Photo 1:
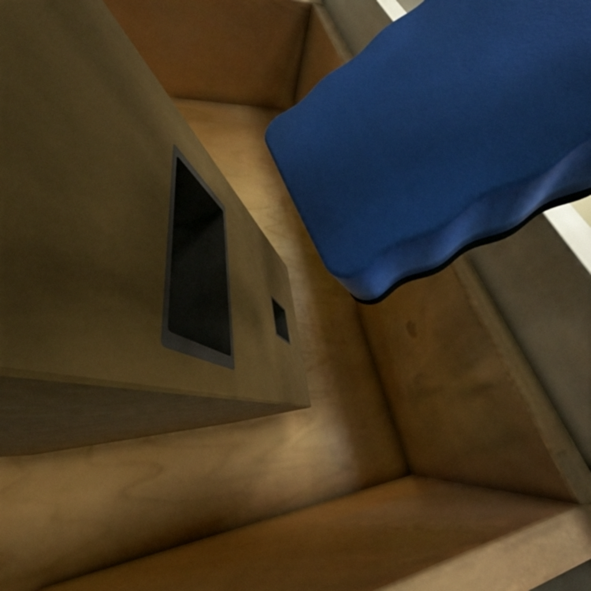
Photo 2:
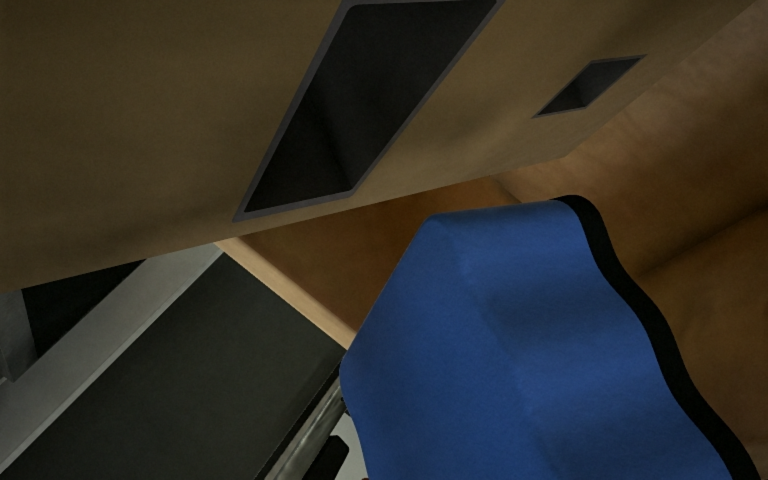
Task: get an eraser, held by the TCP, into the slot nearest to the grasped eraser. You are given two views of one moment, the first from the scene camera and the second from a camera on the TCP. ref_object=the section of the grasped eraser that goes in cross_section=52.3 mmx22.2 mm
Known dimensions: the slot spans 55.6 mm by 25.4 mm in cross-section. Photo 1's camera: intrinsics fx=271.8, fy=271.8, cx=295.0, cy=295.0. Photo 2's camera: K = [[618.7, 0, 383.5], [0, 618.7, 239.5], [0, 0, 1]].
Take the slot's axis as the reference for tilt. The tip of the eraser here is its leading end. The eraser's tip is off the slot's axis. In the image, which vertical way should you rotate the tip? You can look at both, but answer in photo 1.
Up

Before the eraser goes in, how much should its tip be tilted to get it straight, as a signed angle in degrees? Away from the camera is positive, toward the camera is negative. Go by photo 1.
-2°

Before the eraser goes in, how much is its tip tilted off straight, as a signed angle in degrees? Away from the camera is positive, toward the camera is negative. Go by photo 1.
+2°

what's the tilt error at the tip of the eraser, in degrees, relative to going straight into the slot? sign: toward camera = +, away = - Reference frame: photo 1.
-2°
